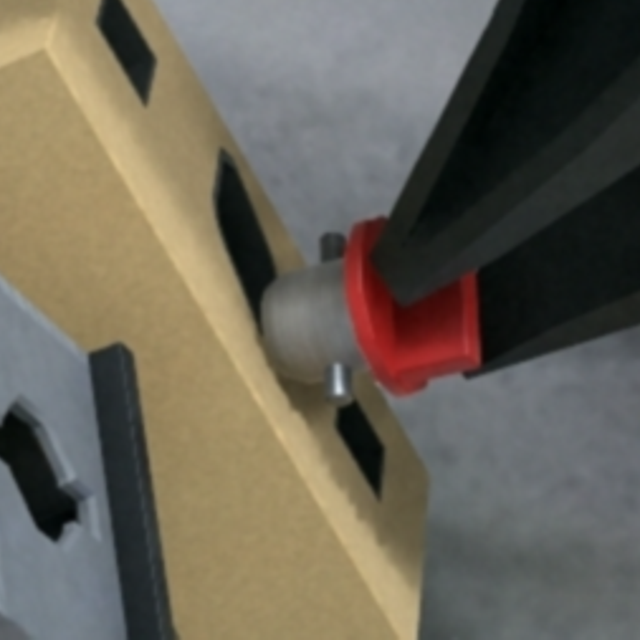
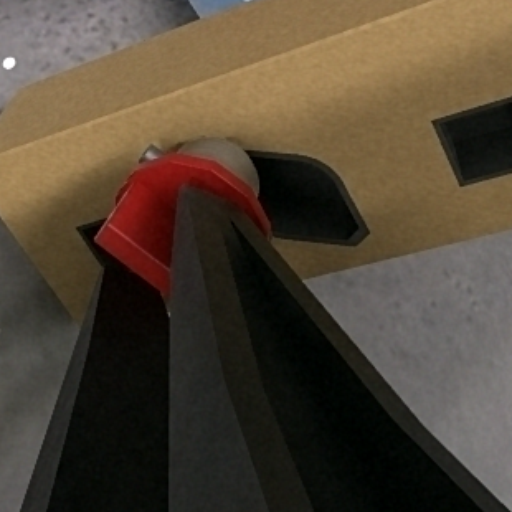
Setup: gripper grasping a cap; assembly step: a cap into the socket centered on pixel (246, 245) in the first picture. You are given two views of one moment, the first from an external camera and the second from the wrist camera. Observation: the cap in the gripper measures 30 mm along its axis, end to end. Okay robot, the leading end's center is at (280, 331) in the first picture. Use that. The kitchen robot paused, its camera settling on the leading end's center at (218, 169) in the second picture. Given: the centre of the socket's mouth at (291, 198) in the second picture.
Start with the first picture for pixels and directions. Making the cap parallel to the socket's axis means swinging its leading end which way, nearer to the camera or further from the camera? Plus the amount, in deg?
Nearer, 5 degrees
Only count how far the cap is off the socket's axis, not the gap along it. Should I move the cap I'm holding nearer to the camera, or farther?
I should move it farther.
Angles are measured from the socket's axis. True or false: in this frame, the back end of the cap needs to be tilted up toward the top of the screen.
True
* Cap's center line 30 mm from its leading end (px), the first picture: (468, 288)
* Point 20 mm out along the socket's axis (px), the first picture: (366, 195)
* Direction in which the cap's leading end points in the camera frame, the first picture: [-0.92, 0.22, 0.33]
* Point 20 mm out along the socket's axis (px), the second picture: (286, 280)
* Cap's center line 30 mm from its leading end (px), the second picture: (164, 279)
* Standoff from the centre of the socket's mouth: 1.9 mm
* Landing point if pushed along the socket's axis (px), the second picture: (220, 163)
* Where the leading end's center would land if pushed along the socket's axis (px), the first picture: (269, 336)
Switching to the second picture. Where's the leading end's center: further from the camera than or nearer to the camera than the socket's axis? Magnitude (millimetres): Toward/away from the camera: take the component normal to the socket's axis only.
Nearer, 5.6 mm
